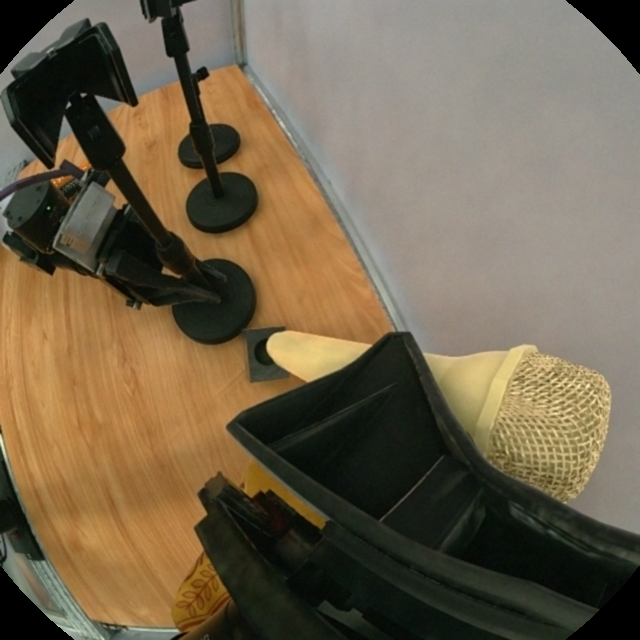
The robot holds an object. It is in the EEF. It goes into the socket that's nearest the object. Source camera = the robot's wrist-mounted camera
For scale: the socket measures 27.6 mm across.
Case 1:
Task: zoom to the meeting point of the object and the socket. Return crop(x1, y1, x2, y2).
crop(250, 300, 350, 400)
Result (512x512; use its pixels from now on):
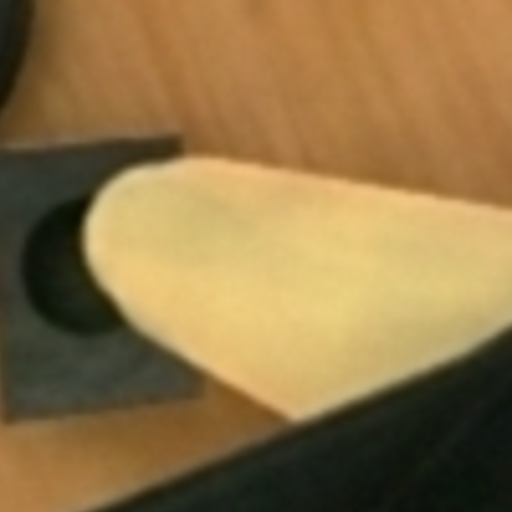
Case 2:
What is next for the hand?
Tilt the object's rear end 4.4° left and 4.3° up in the image, pivoting on its leading end. Shift the object 3 mm left and 8 mm down in the image. Then push it straight in.
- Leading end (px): (150, 236)
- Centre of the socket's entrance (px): (89, 266)
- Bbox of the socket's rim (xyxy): [21, 197, 155, 335]
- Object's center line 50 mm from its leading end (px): (274, 281)
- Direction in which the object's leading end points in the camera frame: [-0.49, -0.05, 0.87]
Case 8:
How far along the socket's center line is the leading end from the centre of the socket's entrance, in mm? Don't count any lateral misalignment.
Unclear from nearly end-on: about 21 to 50 mm. A side view would settle it.
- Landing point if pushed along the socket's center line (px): (104, 226)
